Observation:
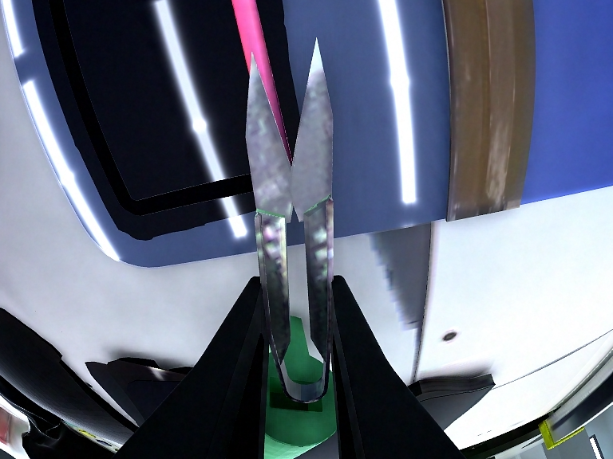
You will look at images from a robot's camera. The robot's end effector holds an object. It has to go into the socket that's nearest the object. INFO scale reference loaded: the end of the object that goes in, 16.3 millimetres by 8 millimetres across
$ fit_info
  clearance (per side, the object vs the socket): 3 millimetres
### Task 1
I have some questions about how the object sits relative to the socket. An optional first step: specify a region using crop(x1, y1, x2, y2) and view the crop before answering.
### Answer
crop(240, 209, 490, 459)
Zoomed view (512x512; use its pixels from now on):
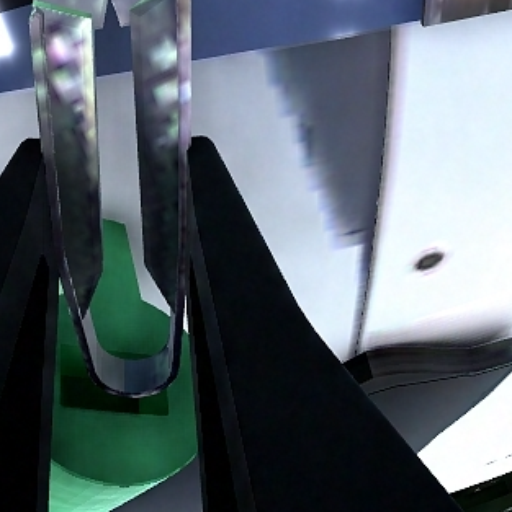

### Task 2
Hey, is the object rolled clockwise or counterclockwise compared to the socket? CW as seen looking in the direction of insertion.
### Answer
clockwise

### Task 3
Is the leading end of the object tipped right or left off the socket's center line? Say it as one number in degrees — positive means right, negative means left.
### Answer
22

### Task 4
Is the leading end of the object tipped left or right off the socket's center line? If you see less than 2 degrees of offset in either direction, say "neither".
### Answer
right

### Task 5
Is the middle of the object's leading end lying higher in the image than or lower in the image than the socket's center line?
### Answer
lower

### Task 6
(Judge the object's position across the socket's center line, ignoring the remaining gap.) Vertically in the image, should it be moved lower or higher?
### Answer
Higher

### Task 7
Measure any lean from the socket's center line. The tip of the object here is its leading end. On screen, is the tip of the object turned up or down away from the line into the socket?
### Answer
down

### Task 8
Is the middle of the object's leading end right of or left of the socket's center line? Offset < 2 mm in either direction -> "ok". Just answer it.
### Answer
ok

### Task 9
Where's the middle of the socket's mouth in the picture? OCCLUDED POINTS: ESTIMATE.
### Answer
(114, 380)

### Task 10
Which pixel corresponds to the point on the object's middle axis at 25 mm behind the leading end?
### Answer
(129, 285)

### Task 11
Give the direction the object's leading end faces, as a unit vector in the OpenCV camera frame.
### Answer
[0.03, 0.93, 0.37]

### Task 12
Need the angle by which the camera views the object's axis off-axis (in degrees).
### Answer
37

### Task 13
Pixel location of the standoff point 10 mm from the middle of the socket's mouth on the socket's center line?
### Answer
(132, 360)

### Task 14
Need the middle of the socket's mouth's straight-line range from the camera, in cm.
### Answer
12.7 cm

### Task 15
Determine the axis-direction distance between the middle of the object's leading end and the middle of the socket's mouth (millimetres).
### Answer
11.6

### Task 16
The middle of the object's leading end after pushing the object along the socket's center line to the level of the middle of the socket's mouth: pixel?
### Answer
(113, 403)
